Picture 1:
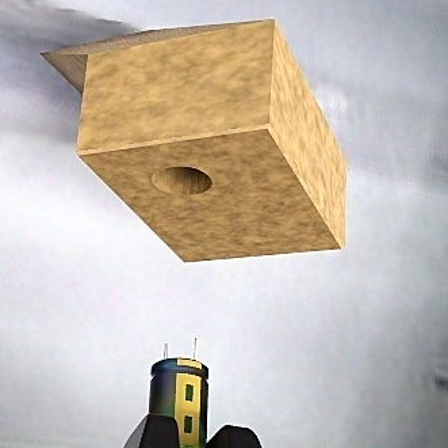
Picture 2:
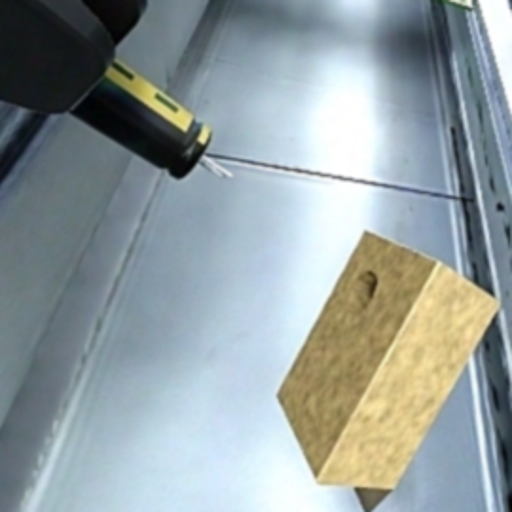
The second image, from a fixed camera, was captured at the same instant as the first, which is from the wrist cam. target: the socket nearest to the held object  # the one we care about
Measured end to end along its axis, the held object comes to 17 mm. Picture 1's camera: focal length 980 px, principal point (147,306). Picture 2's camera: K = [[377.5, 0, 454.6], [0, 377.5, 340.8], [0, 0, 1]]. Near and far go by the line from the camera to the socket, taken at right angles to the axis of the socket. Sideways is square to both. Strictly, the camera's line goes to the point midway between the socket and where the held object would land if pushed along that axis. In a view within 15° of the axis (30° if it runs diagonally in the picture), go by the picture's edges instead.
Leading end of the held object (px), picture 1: (181,340)
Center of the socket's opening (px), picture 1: (182,181)
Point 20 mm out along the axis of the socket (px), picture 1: (172,295)
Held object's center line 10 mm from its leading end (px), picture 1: (178,406)
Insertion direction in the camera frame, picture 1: [0.09, -0.94, 0.33]
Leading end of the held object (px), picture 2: (227,176)
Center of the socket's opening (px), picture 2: (361,292)
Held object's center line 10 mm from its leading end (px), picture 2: (145,122)
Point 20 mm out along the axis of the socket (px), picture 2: (266,245)
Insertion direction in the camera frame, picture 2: [0.65, 0.32, 0.69]
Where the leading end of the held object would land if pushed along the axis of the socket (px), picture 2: (388,269)
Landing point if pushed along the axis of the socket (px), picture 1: (195,157)
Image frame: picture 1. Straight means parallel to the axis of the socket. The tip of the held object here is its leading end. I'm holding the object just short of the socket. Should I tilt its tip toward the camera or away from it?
Toward the camera.
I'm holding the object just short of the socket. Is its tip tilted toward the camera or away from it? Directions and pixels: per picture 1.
Away from the camera.
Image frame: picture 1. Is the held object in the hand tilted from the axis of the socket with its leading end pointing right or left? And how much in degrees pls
Left, 2°
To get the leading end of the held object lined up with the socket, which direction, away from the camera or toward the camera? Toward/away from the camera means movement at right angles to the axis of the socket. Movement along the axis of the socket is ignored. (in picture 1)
Away
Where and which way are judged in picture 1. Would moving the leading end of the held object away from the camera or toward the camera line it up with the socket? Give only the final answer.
Away
